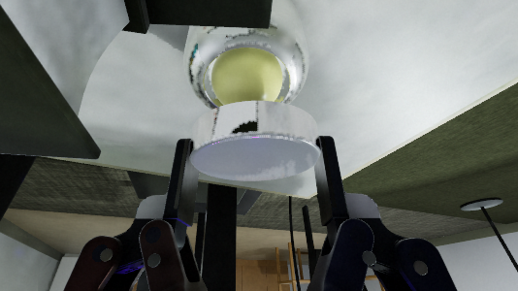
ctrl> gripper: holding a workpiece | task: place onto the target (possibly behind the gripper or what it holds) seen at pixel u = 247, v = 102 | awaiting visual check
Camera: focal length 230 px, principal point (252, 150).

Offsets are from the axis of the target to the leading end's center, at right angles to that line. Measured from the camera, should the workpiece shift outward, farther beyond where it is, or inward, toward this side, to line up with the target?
Inward
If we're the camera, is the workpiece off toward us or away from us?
away from us
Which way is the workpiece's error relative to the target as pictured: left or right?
Right
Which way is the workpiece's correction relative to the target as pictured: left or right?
Left
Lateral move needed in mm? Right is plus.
-3.3 mm
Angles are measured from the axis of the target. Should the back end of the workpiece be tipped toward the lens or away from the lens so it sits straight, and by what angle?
Toward the lens, 9.2°
